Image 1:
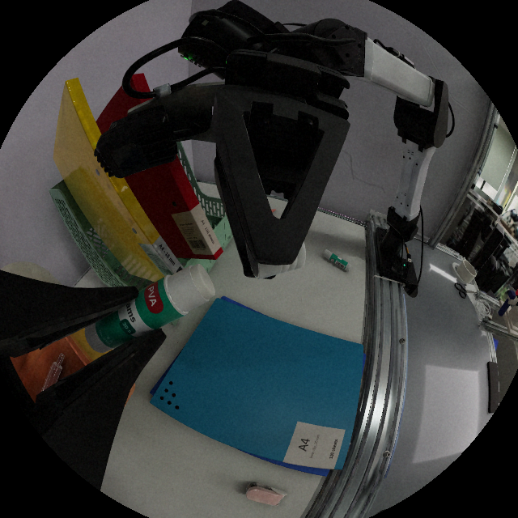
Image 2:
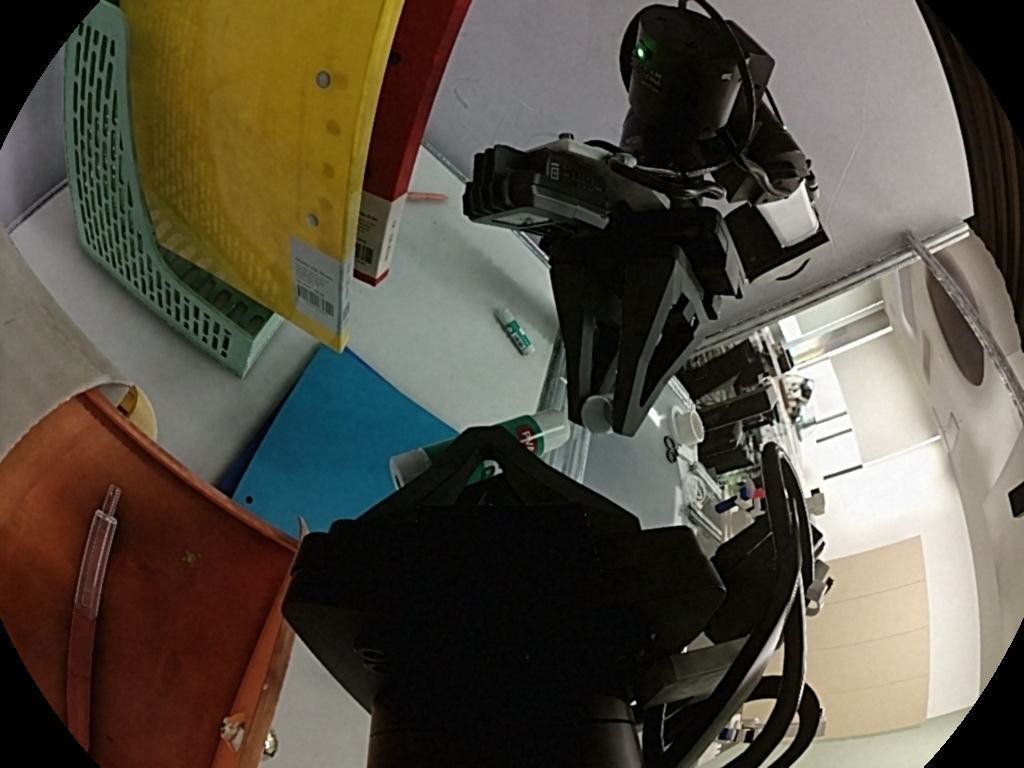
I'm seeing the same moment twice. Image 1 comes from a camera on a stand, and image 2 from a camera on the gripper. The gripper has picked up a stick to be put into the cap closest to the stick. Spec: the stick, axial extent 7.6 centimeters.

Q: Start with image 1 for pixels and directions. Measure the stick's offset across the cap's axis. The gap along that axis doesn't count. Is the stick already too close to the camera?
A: No

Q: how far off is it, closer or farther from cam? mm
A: farther, 5.9 mm

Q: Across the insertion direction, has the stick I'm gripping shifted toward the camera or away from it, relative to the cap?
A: It has shifted away from the camera.

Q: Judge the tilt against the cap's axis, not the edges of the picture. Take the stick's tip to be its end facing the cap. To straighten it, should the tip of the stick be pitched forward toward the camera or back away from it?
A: The tip should be pitched back away from the camera.

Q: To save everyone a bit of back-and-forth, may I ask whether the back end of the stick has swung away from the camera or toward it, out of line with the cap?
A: Away

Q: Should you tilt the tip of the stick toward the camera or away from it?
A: away

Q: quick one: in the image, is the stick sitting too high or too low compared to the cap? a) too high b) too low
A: b

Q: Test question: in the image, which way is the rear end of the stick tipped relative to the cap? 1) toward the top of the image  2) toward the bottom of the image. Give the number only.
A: 2

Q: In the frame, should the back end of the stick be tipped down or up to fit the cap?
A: up
